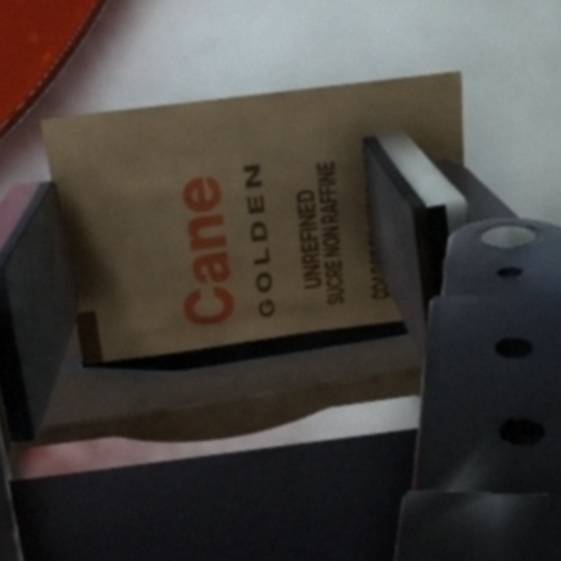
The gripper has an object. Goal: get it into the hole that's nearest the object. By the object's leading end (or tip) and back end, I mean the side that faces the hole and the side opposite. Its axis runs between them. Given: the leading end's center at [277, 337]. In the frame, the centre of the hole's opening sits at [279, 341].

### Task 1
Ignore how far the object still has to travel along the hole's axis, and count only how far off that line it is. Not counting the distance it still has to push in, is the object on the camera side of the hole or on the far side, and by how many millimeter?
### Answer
On the camera side, 7 mm.
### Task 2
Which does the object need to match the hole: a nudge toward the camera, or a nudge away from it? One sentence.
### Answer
It needs a nudge away from the camera.
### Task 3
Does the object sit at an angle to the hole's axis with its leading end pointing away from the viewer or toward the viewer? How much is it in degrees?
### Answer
0°
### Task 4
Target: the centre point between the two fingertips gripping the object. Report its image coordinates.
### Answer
[219, 204]
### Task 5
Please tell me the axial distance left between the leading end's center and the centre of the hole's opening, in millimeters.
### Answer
6 mm
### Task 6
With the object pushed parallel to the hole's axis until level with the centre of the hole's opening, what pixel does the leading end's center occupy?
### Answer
[280, 366]
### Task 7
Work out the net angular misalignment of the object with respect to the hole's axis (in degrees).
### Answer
1°
